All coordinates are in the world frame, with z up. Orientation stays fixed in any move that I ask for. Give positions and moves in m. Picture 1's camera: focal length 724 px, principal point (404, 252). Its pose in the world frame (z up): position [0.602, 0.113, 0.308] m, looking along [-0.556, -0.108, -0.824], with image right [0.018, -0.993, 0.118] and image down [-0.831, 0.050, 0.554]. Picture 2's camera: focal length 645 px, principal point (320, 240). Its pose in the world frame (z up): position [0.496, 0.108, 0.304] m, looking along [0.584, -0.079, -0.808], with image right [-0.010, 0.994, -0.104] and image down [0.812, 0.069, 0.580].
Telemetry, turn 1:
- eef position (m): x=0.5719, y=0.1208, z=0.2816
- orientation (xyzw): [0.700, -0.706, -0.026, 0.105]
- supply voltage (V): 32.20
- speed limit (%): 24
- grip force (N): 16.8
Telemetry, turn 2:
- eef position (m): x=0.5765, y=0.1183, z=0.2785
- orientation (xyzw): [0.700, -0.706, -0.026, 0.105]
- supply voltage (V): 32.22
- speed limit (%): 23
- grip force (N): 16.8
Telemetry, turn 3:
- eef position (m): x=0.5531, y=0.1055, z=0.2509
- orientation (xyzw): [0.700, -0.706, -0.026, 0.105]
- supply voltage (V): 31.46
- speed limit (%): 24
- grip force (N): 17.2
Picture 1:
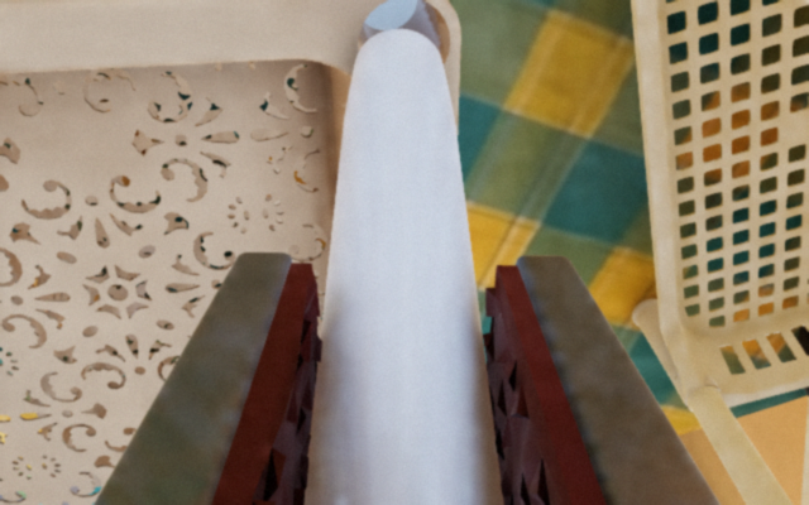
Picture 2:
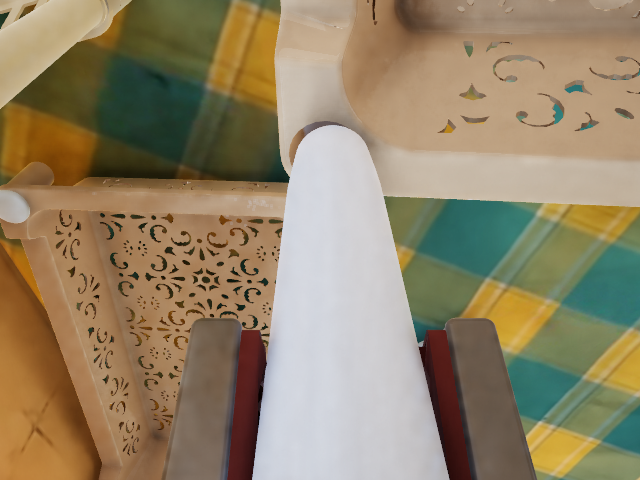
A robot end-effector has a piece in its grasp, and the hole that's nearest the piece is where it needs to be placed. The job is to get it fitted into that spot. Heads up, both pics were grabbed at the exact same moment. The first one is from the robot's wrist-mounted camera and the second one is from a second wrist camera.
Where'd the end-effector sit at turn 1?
x=0.5719, y=0.1208, z=0.2816
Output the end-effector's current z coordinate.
0.2509 m
